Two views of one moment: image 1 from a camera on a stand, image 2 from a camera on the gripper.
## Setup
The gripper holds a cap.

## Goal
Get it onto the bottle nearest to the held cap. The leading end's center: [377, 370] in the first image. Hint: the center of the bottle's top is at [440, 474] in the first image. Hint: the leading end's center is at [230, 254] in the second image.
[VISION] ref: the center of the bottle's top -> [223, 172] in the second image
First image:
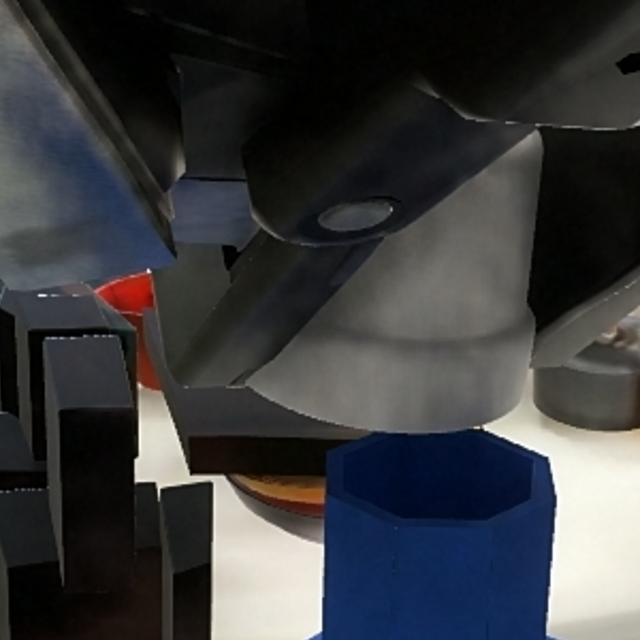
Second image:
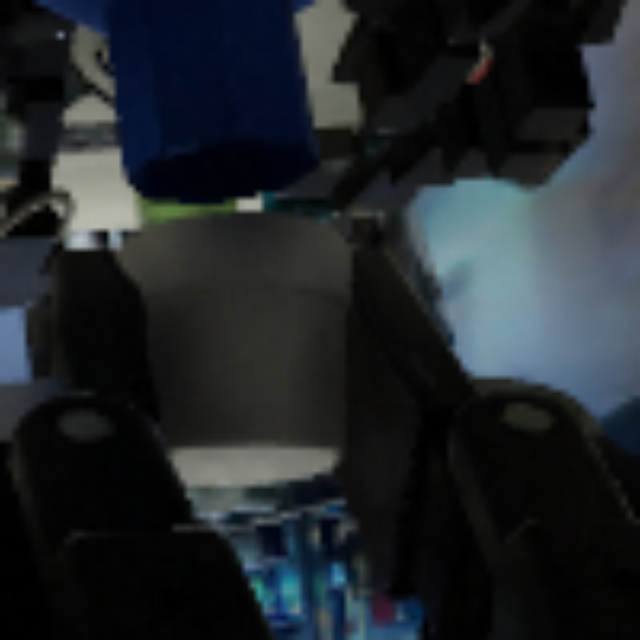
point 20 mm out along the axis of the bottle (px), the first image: [453, 247]
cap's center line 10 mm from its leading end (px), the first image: [393, 260]
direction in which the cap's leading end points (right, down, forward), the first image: [-0.18, 0.90, 0.40]
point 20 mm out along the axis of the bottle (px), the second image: [249, 364]
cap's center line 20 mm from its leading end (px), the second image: [239, 438]
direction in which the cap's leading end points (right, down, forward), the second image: [0.00, -0.96, 0.30]
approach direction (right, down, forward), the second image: [-0.08, -0.96, 0.26]
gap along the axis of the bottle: 5.5 mm
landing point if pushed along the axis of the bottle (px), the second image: [223, 204]
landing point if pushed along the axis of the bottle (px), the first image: [375, 428]

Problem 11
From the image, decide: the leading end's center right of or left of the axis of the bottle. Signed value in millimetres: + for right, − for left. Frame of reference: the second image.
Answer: -0.5

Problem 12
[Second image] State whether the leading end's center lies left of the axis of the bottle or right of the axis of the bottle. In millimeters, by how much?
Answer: left, 0.5 mm

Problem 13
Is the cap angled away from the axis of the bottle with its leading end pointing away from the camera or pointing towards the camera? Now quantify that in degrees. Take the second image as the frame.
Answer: away, 3.3 deg

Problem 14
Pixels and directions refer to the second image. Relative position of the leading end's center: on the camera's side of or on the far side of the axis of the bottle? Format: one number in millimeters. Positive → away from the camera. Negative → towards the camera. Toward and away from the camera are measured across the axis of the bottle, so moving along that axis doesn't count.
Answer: 10.2

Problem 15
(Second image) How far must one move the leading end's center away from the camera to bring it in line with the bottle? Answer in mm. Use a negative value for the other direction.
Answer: -10.2

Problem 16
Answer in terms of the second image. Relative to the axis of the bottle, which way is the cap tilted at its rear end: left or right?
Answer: left

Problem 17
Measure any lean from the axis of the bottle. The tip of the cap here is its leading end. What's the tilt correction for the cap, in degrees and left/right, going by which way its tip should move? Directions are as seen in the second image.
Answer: 4.4° left

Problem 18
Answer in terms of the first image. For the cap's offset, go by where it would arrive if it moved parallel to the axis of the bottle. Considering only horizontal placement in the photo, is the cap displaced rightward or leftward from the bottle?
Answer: It's displaced leftward.

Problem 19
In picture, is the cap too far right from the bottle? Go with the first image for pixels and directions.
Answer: No
